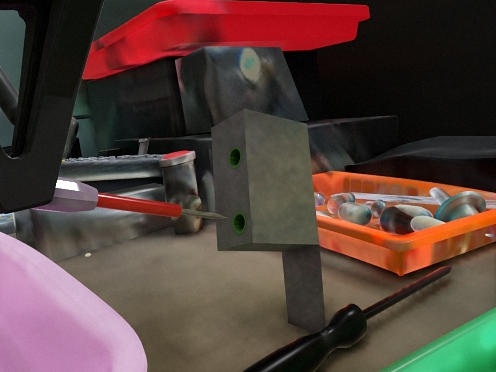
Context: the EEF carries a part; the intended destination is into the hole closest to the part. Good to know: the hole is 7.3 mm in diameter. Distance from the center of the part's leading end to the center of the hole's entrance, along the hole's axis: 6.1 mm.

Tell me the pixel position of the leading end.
x=226, y=217
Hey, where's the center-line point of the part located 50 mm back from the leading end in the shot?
x=105, y=201
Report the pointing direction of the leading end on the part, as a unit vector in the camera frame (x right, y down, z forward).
[0.77, 0.15, 0.62]
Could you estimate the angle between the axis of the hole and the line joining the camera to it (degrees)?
53°
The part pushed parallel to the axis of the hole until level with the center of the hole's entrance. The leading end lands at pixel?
x=238, y=218
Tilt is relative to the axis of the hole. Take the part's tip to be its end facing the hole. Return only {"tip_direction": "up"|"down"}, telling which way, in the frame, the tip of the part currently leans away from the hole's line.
{"tip_direction": "down"}
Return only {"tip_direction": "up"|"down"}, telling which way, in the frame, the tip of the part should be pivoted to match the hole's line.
{"tip_direction": "up"}
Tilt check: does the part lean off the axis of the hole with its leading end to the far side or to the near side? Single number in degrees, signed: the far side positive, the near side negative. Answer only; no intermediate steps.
1
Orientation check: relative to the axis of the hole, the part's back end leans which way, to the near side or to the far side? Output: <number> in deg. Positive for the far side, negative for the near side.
-1
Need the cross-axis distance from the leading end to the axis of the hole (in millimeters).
1.8 mm
